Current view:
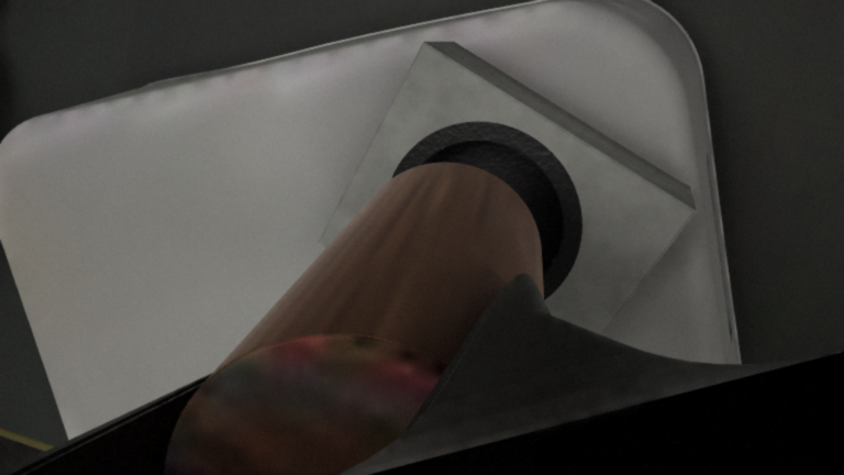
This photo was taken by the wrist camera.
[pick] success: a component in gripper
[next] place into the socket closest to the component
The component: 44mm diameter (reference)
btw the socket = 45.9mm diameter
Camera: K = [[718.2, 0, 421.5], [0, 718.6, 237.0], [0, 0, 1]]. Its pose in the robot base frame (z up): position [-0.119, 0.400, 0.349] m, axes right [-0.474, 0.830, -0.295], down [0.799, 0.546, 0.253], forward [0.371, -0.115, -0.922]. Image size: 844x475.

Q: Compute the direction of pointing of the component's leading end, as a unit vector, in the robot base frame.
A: [0.06, -0.15, -0.99]
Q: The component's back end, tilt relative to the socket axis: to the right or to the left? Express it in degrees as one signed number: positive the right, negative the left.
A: +9
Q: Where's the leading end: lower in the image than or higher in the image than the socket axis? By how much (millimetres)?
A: higher, 0.3 mm
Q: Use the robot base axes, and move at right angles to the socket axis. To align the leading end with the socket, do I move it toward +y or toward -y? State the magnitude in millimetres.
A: +y, 0.6 mm
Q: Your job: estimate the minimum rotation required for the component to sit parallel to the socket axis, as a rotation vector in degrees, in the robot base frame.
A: [8, 3, 0]
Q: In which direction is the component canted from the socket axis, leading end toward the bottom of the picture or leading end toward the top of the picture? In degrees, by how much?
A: up, 1 deg
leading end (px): (447, 253)
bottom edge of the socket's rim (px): (477, 301)
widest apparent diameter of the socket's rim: 166 px
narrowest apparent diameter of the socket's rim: 157 px
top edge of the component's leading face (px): (447, 161)
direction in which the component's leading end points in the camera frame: [0.14, -0.28, 0.95]
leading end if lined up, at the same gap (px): (449, 255)
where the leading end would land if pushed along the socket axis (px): (477, 222)
